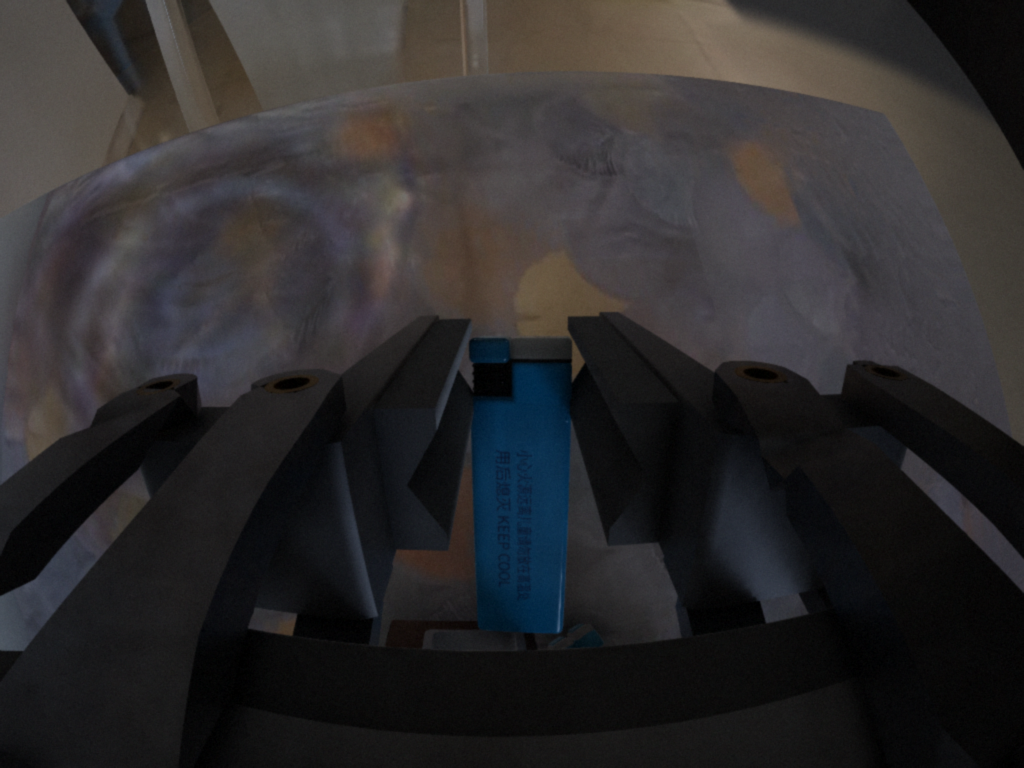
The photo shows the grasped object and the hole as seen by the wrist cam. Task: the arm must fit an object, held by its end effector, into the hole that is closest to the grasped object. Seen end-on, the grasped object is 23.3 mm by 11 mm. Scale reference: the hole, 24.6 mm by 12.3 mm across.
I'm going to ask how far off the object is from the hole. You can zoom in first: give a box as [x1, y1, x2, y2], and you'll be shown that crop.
[230, 328, 670, 768]
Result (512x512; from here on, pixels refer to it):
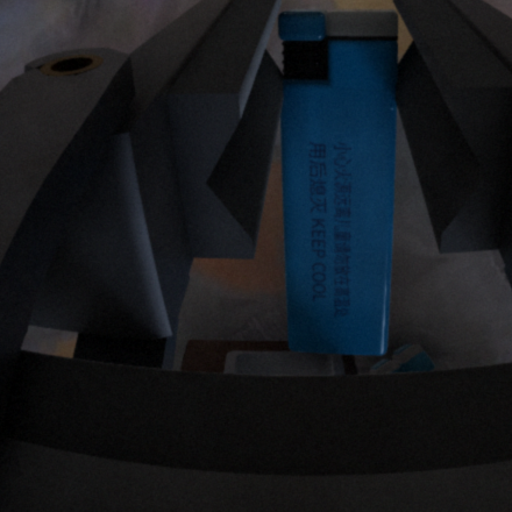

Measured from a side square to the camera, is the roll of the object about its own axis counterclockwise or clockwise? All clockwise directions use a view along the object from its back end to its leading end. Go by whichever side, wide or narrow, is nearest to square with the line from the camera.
clockwise

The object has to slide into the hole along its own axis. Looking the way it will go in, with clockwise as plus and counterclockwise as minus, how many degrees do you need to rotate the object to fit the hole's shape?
-9°

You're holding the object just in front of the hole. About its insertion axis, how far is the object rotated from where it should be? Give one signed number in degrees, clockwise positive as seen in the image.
+9°

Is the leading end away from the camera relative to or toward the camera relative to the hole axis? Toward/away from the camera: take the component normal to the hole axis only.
toward

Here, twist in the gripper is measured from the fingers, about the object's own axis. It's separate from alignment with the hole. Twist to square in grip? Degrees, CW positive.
-5°

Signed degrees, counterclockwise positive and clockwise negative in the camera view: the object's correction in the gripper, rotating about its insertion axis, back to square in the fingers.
5°

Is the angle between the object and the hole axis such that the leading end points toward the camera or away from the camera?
away

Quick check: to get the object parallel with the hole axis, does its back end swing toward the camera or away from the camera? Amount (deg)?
away, 3 degrees

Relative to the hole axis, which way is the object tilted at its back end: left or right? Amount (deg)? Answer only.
left, 1 degree

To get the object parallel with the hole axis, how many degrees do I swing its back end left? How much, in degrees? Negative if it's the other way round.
-1
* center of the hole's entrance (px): (284, 367)
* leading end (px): (338, 343)
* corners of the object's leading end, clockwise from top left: (294, 328), (386, 331), (387, 358), (287, 353)
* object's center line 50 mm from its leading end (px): (339, 149)
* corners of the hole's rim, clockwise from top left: (236, 353), (331, 352), (335, 380), (232, 381)
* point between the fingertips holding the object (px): (338, 41)
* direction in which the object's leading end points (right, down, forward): [0.00, 0.99, 0.15]
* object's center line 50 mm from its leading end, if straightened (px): (341, 146)
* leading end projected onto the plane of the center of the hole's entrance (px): (338, 369)
